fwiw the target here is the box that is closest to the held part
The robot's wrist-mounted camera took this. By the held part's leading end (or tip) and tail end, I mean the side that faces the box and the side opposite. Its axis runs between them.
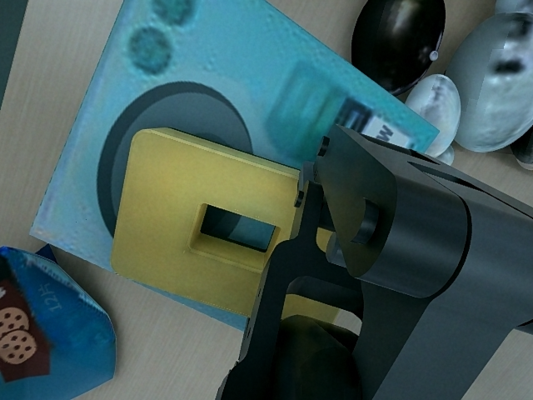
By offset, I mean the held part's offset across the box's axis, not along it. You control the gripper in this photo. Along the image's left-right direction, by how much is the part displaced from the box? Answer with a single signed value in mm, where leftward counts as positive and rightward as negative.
-6.4 mm

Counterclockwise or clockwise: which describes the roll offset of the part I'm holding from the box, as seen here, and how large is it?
Counterclockwise, 12°.

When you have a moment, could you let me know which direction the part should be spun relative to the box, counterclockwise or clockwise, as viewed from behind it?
Clockwise

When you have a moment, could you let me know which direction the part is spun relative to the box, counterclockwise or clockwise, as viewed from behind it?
Counterclockwise

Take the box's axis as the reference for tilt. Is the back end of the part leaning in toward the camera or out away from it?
toward

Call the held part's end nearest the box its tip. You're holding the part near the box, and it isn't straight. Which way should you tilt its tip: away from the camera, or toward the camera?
toward

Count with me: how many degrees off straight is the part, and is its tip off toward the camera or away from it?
3 degrees, away from the camera.

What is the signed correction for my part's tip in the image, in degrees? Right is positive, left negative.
-6°

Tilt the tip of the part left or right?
Left

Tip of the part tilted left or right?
Right

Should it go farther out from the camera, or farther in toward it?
Farther in toward the camera, 17.8 mm.

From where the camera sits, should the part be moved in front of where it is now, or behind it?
in front
